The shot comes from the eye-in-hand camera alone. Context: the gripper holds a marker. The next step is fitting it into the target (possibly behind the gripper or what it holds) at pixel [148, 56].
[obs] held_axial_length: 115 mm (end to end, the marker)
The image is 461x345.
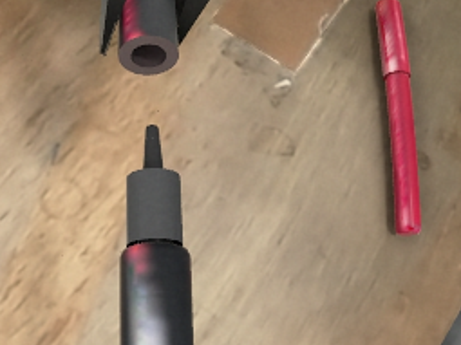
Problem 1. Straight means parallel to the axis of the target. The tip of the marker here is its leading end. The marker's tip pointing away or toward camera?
toward

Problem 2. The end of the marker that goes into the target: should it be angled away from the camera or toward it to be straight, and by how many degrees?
Away from the camera, 8°

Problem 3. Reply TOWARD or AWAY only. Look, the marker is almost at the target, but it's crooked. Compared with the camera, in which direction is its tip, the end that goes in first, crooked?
TOWARD

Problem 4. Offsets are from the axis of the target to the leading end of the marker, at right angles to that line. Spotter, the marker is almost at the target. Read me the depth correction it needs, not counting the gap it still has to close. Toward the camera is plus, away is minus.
-3.1 mm

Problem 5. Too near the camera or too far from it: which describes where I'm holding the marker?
Too near the camera.
